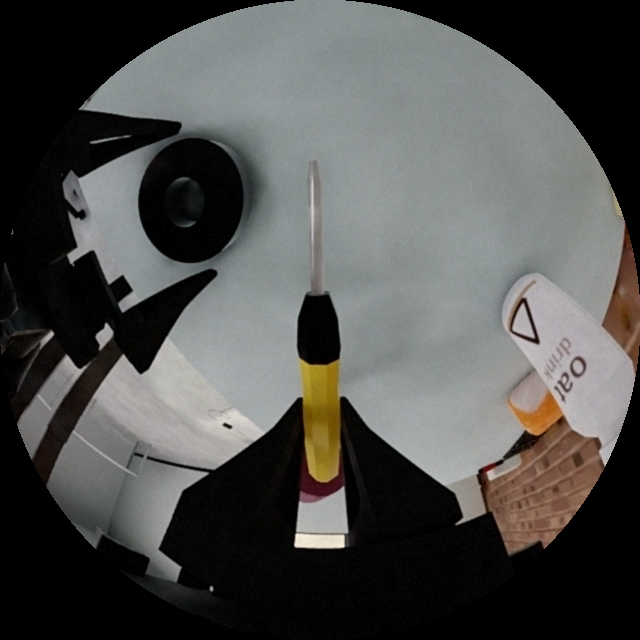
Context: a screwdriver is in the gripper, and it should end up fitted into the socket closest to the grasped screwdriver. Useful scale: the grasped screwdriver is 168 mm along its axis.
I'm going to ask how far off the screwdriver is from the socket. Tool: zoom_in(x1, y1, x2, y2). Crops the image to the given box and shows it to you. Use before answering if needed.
zoom_in(260, 400, 390, 530)
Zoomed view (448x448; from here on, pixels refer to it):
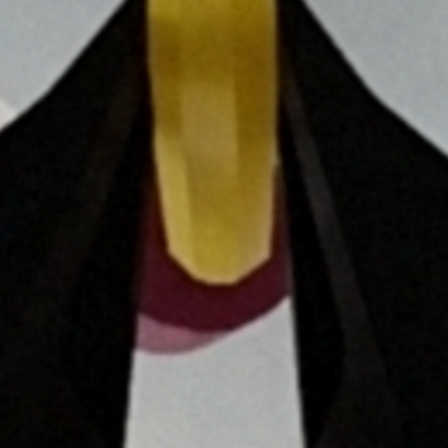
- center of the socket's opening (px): (202, 227)
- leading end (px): (221, 258)
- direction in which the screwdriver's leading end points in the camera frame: [0.03, 0.93, 0.37]
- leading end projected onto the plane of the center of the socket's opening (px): (200, 276)
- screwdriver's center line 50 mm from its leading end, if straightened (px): (311, 173)
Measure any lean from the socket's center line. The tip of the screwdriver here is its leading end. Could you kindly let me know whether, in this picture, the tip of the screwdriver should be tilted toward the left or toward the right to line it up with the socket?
The tip should be tilted toward the left.
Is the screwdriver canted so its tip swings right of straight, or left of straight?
Right
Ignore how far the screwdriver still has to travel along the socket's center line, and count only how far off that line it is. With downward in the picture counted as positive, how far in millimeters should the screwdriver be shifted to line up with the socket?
-12.0 mm
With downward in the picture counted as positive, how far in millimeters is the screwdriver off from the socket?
+12.0 mm
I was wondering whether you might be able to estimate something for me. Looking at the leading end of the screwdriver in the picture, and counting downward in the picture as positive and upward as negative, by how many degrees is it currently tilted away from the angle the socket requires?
+14°
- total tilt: 21°
